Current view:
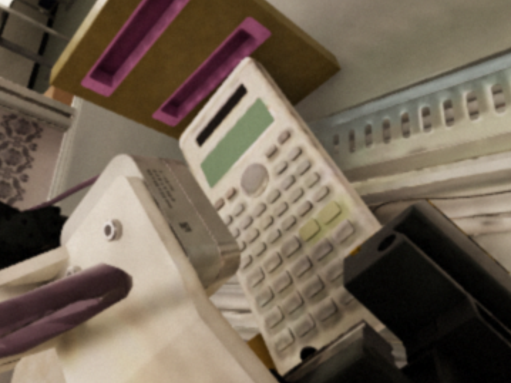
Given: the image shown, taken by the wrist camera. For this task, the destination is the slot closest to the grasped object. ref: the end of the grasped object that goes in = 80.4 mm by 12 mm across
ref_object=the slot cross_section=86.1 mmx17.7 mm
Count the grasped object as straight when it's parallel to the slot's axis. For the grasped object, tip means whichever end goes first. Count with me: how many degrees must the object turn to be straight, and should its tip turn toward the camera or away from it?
5 degrees, toward the camera.
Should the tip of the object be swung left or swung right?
It should be swung right.
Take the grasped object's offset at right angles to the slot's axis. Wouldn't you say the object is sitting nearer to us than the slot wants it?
No
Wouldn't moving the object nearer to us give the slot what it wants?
Yes
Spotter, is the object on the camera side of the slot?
No
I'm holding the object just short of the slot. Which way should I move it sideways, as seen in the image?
Left.
